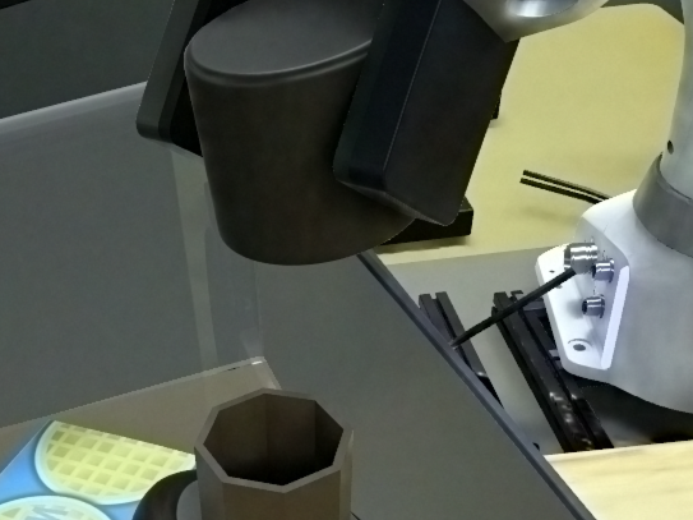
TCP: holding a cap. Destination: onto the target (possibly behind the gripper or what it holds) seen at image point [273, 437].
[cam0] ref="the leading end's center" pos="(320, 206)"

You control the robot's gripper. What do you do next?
Tilt the cap's tail end 8° right, pivoting on its leading end. Shift the cap 8 mm left and 14 mm towards the camera. Then slide it straight on.
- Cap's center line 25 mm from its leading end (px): (293, 37)
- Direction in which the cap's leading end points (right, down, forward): [0.25, 0.71, 0.66]
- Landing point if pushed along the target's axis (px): (319, 380)
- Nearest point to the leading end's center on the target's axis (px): (265, 260)
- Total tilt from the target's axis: 8°
